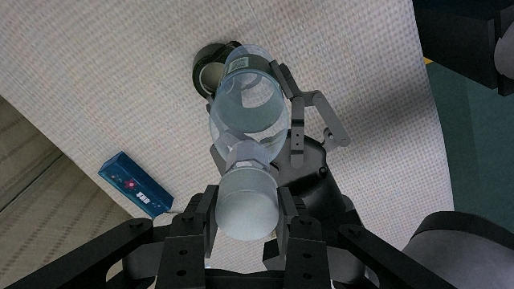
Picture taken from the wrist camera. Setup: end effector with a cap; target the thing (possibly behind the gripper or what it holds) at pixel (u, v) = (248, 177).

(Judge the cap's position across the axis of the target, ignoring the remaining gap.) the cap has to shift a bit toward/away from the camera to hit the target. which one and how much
toward, 4.5 mm

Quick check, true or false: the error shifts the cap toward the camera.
False

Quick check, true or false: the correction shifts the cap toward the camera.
True

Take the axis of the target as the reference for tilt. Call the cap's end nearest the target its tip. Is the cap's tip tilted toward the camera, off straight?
No.
